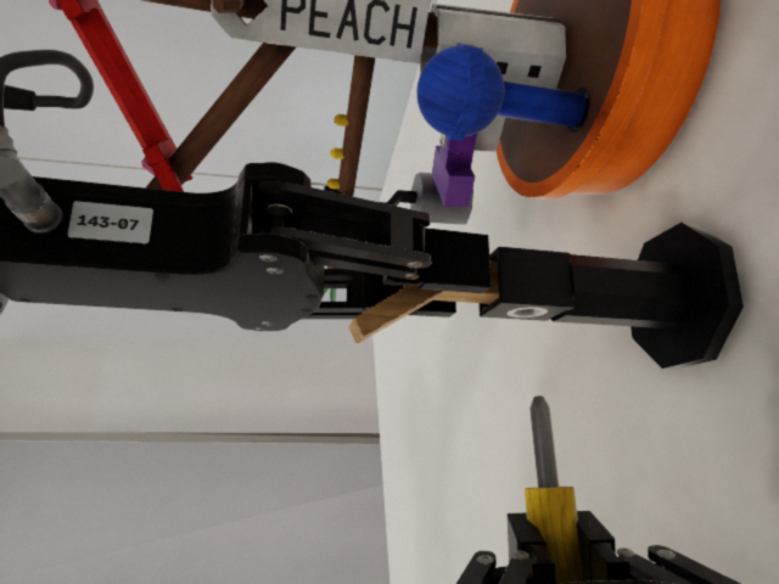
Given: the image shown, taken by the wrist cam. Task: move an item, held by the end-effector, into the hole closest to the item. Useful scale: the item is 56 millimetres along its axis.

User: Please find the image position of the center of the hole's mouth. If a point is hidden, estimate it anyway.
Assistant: (527, 312)
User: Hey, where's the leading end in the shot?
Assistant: (538, 396)
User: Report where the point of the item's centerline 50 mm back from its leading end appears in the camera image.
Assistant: (557, 564)
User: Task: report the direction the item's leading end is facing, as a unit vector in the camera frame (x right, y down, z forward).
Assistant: [-0.03, -0.95, 0.30]
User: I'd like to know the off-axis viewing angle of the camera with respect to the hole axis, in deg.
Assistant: 76 degrees
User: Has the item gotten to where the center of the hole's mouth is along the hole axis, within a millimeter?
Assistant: no
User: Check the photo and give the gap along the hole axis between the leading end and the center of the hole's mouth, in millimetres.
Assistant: 29.9 mm
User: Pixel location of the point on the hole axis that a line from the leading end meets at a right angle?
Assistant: (533, 398)
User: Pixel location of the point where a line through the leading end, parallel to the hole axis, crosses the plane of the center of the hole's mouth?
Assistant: (531, 307)
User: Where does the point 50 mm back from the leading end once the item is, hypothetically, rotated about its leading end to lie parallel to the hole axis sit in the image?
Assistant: (551, 563)
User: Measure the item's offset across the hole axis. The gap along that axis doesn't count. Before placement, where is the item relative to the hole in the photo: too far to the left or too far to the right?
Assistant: It's too far to the right.
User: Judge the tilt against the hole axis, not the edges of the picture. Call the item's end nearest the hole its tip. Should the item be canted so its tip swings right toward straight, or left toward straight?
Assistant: Right
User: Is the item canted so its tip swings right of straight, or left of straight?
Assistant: Left
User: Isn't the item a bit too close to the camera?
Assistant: Yes
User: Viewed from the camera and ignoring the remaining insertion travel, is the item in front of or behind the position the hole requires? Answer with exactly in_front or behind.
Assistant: in_front
